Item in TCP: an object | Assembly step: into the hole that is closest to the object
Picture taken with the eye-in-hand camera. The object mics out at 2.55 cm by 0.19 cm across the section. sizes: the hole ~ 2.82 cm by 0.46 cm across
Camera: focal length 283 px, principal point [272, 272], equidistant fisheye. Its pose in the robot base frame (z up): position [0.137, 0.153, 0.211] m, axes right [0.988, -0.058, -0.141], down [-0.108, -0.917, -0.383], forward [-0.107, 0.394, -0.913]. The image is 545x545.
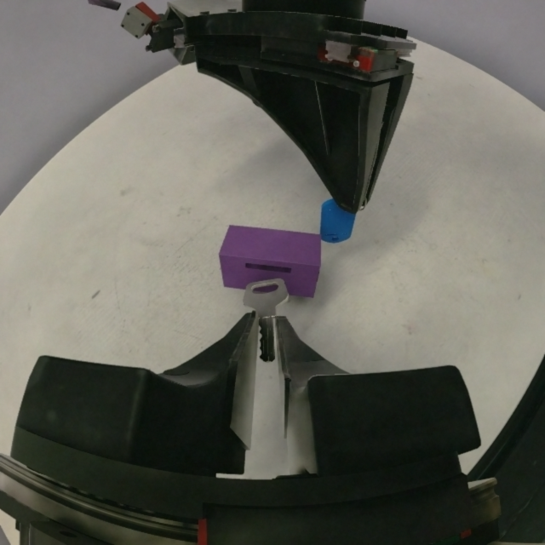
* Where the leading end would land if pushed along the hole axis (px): [268, 265]
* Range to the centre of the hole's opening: 17.2 cm
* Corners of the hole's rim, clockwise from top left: [245, 262], [291, 268], [290, 273], [245, 267]

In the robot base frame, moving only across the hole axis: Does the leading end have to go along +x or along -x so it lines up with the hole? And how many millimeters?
0 mm

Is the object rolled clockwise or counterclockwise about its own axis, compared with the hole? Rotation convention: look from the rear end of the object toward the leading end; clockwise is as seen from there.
Counterclockwise

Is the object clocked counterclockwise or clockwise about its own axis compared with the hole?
Counterclockwise
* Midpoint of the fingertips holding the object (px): [265, 312]
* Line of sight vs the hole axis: 48°

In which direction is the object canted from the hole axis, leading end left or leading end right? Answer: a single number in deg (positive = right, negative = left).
-9

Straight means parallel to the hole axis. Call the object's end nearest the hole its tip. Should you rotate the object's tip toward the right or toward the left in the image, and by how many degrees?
Toward the right, 9°

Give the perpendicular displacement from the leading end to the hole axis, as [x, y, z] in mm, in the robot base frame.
[-0.3, -0.6, -1.9]

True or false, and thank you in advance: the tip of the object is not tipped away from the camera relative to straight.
False

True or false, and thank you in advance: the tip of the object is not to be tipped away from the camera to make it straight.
True

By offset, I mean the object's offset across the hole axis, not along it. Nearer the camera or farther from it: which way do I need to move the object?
Farther from it.

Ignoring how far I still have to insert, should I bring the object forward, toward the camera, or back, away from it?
I should bring it back.
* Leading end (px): [265, 281]
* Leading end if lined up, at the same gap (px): [265, 283]

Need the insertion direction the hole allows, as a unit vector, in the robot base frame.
[0.14, 0.93, -0.34]

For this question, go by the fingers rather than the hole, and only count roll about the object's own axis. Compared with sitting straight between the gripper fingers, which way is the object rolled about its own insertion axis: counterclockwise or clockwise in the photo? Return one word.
counterclockwise

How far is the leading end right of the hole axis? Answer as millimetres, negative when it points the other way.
0
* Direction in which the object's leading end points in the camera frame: [-0.03, -0.74, 0.68]
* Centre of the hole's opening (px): [268, 268]
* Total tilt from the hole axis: 9°
